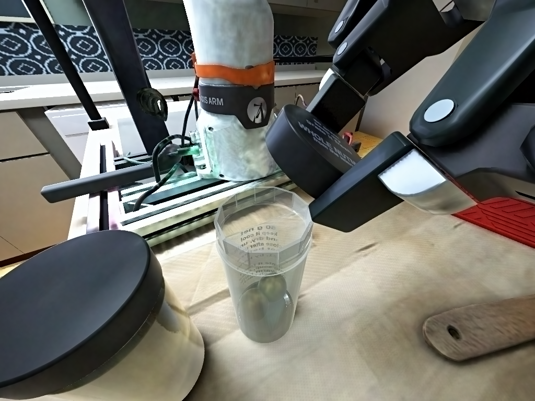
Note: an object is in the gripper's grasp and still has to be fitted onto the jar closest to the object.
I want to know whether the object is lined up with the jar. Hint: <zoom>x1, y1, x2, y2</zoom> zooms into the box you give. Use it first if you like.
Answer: <zoom>150, 30, 470, 350</zoom>
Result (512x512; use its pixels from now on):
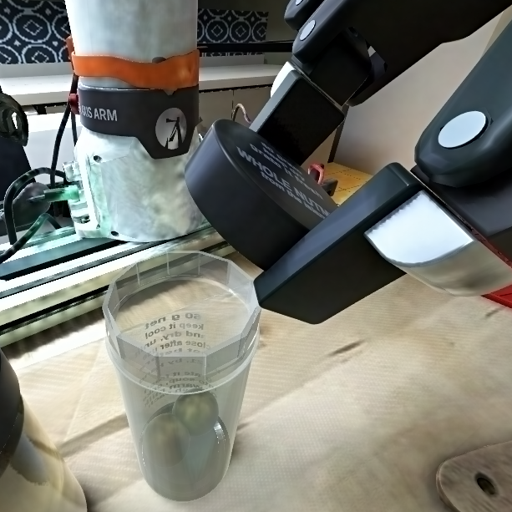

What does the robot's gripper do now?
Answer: Swing the object's tail end 33 degrees to the left and 3 degrees away from the viewer, pivoting on its bottom. Move the object 19.7 mm to the left and 18.6 mm toward the viewer. Then guide it straight on.

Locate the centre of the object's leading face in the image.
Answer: (256, 215)

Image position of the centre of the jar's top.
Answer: (182, 293)

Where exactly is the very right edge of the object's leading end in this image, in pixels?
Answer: (318, 258)

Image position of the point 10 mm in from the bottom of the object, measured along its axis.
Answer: (281, 189)

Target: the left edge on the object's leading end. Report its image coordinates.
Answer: (184, 165)

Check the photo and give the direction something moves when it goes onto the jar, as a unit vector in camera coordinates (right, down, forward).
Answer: [0.00, 0.79, 0.61]

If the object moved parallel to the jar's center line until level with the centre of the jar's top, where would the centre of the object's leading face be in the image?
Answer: (249, 260)
